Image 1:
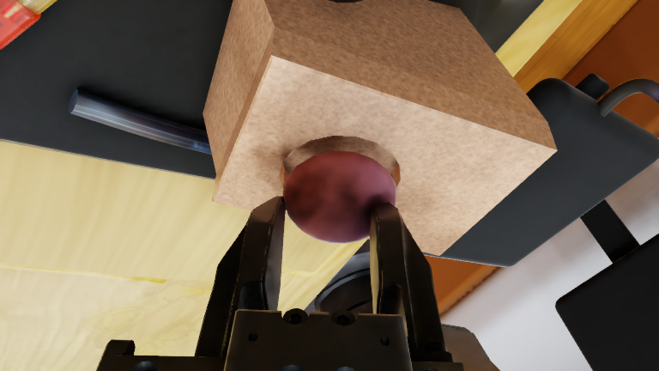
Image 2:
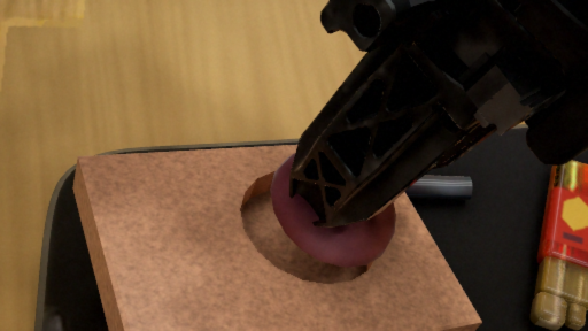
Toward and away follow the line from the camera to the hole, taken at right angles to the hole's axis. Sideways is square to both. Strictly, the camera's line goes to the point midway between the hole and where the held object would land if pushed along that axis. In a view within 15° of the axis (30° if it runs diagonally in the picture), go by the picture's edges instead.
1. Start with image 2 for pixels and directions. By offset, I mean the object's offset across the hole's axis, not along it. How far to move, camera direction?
1.2 mm away from the camera.
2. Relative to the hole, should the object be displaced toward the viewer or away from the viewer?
Away from the viewer
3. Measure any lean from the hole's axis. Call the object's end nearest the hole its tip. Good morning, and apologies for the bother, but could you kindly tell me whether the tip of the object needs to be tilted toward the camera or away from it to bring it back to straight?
Toward
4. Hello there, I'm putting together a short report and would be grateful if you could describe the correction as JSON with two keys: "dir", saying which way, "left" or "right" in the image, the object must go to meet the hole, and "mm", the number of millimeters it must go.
{"dir": "left", "mm": 3.1}
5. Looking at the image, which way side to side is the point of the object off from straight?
Left
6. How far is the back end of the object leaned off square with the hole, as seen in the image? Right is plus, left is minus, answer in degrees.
8.5°
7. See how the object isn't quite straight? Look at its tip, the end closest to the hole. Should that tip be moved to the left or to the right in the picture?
Right
